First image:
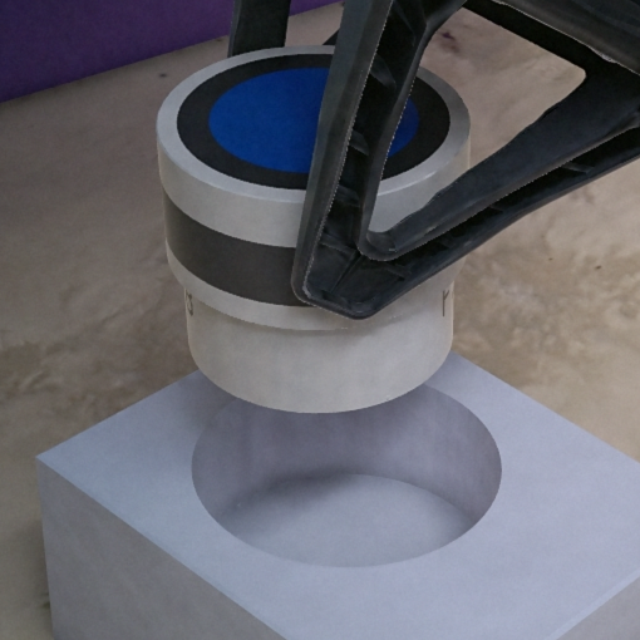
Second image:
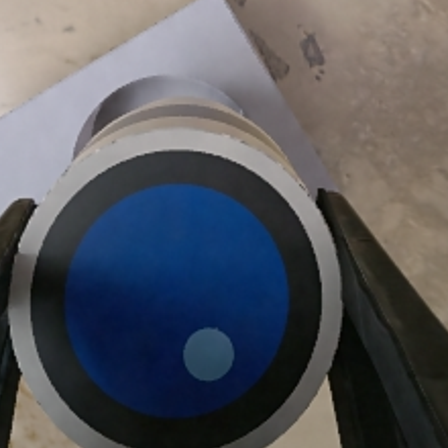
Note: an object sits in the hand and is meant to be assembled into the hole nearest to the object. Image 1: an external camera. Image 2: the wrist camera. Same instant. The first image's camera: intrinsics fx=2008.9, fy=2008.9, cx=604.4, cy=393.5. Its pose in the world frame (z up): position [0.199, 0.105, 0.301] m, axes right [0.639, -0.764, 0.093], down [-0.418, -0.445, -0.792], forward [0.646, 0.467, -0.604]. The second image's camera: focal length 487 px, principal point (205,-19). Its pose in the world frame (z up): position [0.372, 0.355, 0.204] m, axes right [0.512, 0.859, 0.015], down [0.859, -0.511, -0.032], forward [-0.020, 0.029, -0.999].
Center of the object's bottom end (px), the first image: (321,334)
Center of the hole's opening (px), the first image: (348,463)
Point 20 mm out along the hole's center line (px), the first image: (349,381)
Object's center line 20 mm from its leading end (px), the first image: (318,244)
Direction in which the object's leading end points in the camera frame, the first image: [-0.06, 0.79, 0.61]
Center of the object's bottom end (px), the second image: (183,193)
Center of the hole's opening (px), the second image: (167,171)
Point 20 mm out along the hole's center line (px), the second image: (162,198)
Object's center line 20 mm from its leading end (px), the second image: (181,228)
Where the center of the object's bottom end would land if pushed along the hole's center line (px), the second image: (186,158)
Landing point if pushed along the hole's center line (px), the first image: (320,447)
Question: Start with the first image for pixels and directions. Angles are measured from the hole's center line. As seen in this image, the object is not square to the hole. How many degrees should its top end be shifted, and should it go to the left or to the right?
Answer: 2 degrees, to the right
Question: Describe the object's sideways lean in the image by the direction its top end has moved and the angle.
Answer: Left, 2°
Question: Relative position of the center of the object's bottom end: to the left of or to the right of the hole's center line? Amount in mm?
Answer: 5.3 mm left
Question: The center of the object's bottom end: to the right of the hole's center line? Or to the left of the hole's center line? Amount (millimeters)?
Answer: 5.3 mm left
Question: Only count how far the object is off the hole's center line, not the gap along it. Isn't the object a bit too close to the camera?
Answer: No
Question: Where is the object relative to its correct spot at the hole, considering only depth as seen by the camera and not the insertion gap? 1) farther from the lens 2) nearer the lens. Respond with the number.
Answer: 1
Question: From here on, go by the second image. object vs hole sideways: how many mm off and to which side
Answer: 5.4 mm, right
